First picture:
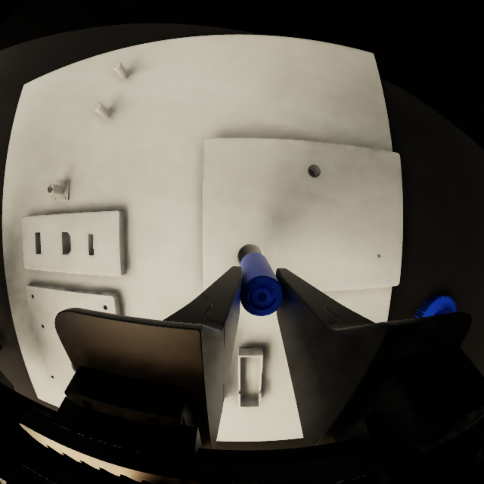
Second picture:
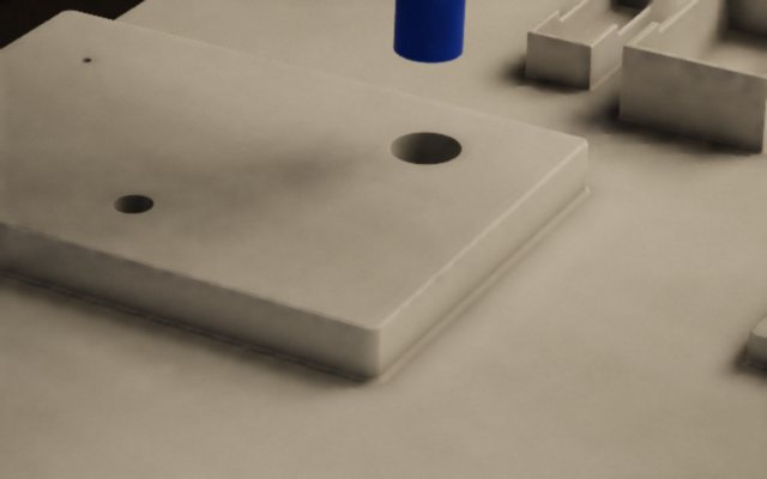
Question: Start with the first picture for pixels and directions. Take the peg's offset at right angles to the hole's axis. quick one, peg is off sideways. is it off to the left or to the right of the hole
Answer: to the right
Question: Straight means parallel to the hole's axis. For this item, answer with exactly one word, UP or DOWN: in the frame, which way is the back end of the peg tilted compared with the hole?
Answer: DOWN
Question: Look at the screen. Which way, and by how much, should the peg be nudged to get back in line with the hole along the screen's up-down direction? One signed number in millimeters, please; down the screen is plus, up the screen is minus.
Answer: -2 mm
